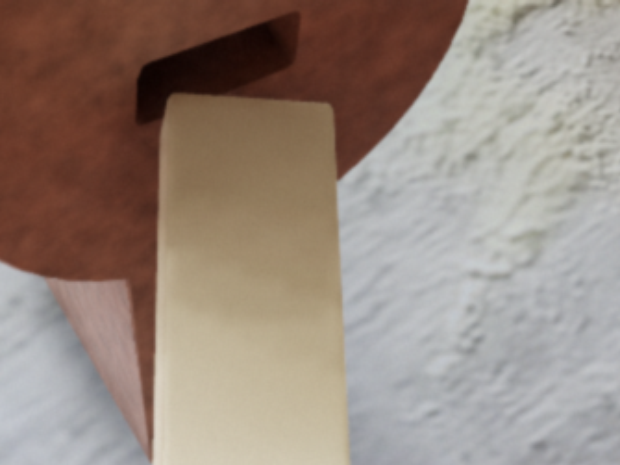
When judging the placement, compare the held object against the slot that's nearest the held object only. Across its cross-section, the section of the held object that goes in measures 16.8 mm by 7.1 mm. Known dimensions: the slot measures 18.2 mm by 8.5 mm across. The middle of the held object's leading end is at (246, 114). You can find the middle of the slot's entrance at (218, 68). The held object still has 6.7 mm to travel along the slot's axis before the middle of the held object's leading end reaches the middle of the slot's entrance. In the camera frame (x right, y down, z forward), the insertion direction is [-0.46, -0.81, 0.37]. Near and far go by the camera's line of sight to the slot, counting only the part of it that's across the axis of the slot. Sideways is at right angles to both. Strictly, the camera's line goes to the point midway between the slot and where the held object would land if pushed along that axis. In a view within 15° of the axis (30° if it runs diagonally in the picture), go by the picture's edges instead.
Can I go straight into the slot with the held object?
No. Tilt the held object's rear end 24 degrees right and 12 degrees farther from the camera, pivoting on its leading end. Turn it 6 degrees counterclockwise, as seen from its rear end. Then guide it straight in.
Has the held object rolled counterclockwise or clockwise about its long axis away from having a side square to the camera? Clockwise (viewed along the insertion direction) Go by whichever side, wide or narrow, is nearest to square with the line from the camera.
Clockwise
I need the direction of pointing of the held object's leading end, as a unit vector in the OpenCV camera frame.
[-0.01, -0.90, 0.44]
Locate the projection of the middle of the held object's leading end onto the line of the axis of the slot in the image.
(249, 116)
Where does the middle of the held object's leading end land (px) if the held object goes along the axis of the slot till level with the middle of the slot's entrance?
(215, 67)
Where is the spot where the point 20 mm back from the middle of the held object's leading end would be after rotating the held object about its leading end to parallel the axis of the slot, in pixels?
(343, 263)
